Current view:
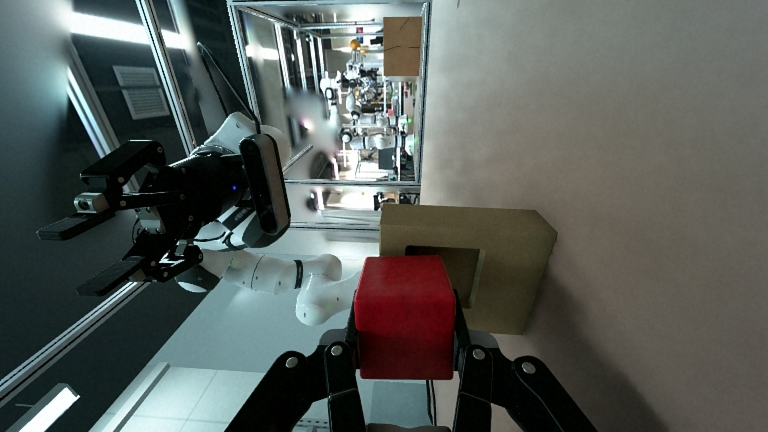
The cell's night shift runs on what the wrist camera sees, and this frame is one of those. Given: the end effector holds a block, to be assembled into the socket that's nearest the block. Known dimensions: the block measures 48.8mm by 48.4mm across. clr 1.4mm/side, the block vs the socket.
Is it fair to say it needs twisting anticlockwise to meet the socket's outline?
No
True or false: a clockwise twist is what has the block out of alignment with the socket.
False
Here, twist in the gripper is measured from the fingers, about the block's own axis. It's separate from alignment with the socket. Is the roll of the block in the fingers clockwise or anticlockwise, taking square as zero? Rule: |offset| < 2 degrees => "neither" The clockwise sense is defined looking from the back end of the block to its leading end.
neither
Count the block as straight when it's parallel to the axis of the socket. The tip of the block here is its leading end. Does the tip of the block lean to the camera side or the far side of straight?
It leans to the far side, by 11°.
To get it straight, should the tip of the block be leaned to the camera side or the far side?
Lean it 11° to the camera side.
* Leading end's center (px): [403, 288]
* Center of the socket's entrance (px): [441, 278]
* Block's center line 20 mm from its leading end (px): [404, 306]
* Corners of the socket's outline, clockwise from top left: [405, 245], [486, 249], [472, 309], [401, 304]
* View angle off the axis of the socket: 40 degrees
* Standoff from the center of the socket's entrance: 10 mm
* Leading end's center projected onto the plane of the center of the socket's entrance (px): [403, 279]
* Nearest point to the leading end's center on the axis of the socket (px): [442, 288]
